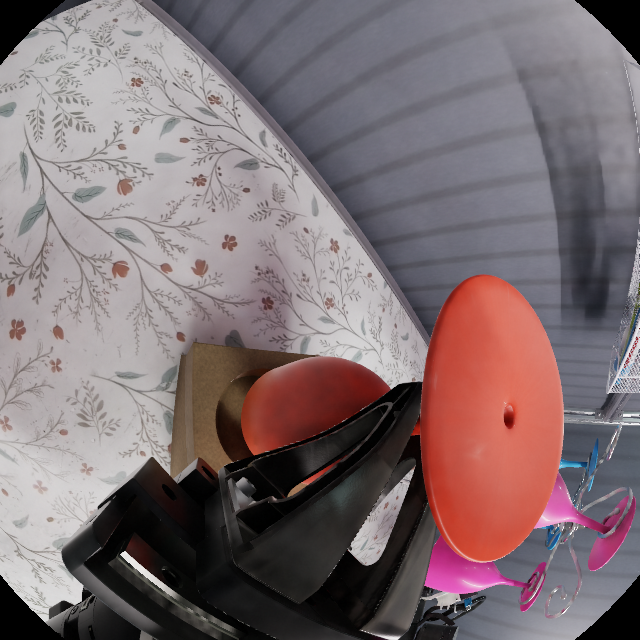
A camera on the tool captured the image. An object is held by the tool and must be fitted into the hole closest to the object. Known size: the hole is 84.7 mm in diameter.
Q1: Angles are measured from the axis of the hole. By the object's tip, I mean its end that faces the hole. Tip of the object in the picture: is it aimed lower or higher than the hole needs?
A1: higher
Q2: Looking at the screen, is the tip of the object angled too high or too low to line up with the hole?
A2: Too high
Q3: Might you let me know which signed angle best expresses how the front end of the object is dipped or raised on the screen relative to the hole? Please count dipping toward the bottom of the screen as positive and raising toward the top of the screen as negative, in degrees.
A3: -6.2°
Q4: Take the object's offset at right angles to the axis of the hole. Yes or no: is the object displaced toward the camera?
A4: No
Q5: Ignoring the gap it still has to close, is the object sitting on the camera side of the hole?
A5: No
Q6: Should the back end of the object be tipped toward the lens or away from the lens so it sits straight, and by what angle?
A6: Away from the lens, 12.5°
